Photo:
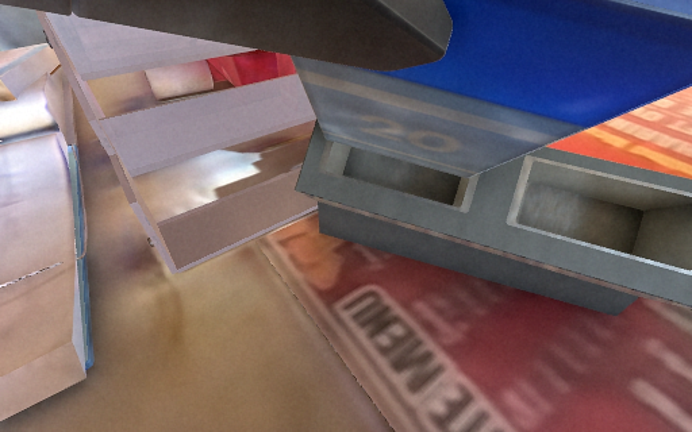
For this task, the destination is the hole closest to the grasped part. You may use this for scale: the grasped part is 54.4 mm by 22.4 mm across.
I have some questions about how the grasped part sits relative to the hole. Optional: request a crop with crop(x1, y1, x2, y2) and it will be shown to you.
crop(200, 0, 560, 360)
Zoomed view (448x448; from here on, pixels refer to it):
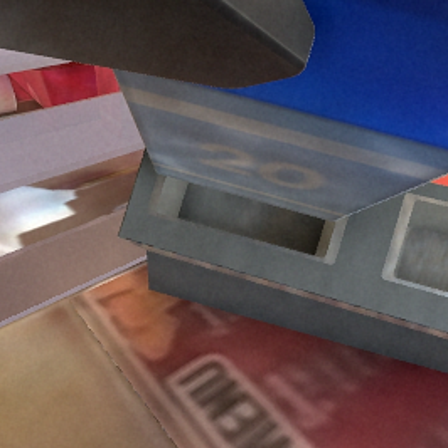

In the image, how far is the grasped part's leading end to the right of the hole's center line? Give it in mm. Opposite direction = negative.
2.8

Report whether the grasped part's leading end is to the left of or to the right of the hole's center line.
right

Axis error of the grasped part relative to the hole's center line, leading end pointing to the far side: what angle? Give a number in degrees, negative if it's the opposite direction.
4

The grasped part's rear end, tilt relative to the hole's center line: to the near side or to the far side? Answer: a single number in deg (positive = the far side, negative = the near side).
-4

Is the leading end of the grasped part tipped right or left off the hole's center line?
left

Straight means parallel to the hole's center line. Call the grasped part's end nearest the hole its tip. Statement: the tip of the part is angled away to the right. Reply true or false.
false

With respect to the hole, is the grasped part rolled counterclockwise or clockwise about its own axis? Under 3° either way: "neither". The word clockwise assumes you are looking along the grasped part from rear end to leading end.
neither

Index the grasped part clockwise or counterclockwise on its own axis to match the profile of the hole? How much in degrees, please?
1° clockwise

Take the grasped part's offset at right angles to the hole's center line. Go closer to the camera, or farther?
Closer.
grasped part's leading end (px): (254, 160)
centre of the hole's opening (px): (247, 198)
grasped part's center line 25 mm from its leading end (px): (269, 128)
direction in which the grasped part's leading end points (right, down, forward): [0.05, 0.02, 1.00]
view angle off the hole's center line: 15°
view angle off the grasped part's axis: 18°

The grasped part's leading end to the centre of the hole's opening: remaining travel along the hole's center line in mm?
Hard to tell from nearly end-on: roughly 4 to 18 mm. A look from the side would help.
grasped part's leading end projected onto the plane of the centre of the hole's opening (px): (254, 174)
